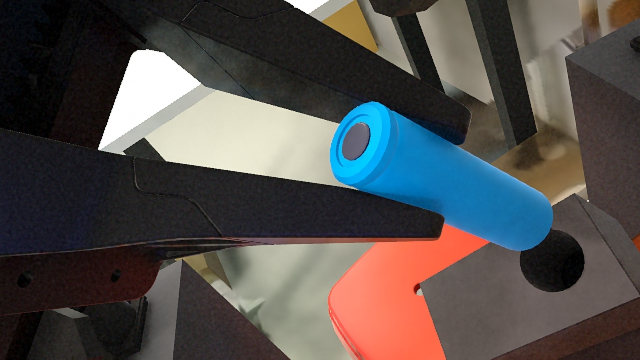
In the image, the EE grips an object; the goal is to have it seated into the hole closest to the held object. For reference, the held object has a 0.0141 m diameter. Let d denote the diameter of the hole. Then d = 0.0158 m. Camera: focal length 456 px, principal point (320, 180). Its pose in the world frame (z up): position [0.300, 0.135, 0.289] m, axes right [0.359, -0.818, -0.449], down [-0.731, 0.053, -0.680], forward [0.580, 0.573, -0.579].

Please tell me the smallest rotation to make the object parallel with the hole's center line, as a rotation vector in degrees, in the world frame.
[4, -2, 2]

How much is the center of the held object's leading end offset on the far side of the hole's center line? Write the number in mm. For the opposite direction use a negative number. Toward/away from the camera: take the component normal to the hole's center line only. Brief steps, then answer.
Leading end at (522, 219), hole at (550, 260)
Gap along the axis ≈ 22.5 mm
Pushed straight in, it lands at (565, 239)
Its miss has a component of 4.6 px toward the camera
Scale that way ≈ 4.13 px/mm
Offset = 4.6 / 4.13 = 1.1 mm
=> -1.1

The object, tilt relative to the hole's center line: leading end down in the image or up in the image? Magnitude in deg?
0 degrees

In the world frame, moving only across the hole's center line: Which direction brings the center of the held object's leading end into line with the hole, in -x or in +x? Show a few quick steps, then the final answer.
Move down in the image ≈ 6.2 mm, along [-0.78, 0.40, -0.49]
Move away from the camera ≈ 1.1 mm, along [0.47, 0.88, -0.02]
x: 6.2 × -0.78 + 1.1 × 0.47 = -4.3 mm
=> -x

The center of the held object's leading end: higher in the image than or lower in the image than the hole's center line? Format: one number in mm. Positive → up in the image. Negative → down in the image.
6.2

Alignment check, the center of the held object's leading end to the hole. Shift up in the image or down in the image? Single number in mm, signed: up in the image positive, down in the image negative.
-6.2

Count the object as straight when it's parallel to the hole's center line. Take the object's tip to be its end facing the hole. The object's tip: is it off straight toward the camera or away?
Toward, by 5°.

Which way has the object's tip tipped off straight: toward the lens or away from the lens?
Toward the lens, by 5°.

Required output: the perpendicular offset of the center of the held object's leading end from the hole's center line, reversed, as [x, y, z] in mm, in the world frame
[-4.3, 3.5, -3.0]
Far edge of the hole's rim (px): (522, 247)
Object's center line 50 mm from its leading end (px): (354, 140)
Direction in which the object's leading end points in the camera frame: [0.78, 0.30, 0.54]
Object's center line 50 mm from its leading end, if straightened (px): (369, 148)
